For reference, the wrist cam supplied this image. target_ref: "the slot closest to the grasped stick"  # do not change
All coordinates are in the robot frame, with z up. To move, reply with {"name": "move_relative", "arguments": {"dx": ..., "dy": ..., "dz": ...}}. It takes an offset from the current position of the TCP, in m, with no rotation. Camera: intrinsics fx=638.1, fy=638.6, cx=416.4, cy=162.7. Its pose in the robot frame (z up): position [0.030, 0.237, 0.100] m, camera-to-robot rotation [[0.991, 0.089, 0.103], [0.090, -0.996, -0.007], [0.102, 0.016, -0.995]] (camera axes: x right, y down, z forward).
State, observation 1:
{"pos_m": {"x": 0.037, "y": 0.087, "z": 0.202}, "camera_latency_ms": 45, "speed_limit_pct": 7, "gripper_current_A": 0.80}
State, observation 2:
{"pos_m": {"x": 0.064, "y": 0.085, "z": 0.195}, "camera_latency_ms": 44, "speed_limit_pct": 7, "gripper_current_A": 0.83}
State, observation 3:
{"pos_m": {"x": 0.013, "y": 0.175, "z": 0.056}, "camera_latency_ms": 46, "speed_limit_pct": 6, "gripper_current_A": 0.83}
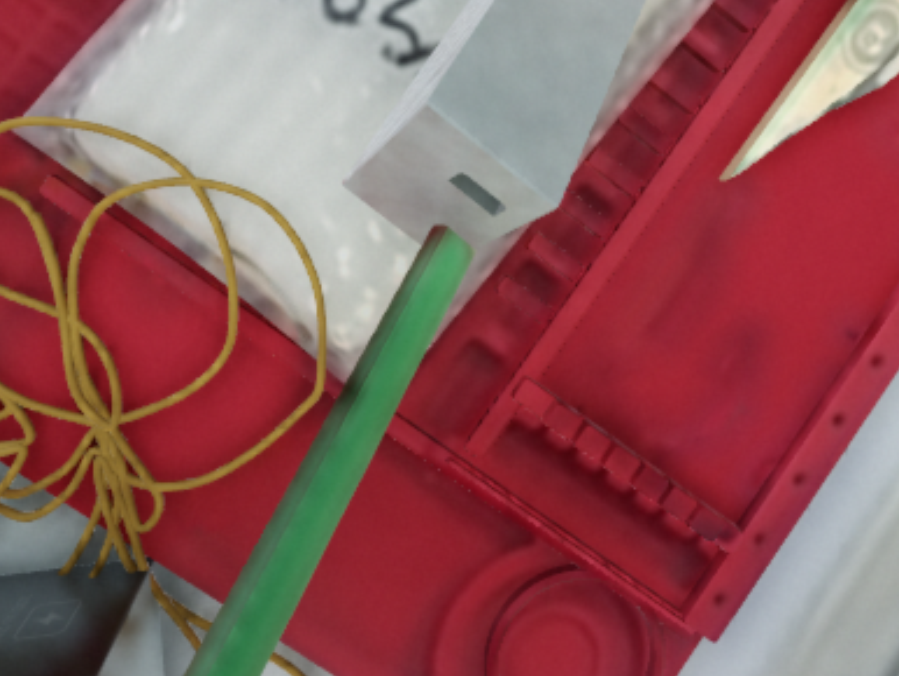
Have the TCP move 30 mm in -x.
{"name": "move_relative", "arguments": {"dx": -0.030, "dy": 0.000, "dz": 0.000}}

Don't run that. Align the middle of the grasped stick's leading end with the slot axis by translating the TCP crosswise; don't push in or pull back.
{"name": "move_relative", "arguments": {"dx": 0.000, "dy": 0.004, "dz": 0.005}}
